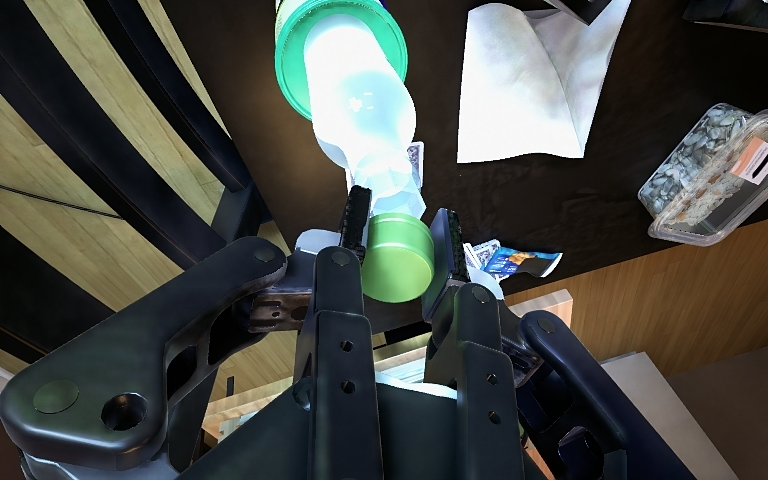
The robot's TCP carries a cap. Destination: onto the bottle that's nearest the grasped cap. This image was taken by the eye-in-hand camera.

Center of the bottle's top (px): (396,211)
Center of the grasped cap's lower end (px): (394,243)
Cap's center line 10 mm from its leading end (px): (393,263)
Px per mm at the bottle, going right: 2.8
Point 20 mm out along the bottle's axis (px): (409,249)
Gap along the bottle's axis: 11.2 mm
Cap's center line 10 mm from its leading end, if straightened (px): (400,263)

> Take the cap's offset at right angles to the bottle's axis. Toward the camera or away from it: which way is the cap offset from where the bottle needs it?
Away

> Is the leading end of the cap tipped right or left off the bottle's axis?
Right

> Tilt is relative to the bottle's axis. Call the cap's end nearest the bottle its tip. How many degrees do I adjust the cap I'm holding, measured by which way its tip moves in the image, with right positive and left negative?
-13.5°

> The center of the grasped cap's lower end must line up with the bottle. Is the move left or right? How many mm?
4.3 mm right

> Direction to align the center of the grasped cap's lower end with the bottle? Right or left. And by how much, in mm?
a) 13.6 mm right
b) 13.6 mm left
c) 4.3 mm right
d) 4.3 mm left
c

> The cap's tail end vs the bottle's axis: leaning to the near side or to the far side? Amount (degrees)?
6.2° to the near side
